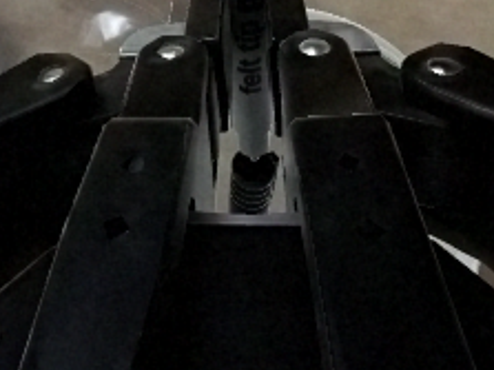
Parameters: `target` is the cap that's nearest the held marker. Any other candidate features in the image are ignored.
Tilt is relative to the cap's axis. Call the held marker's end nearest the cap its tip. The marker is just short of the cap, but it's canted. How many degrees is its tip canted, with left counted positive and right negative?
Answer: -6°

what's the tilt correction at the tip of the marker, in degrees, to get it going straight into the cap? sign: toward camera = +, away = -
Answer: +2°

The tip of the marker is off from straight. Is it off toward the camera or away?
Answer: away
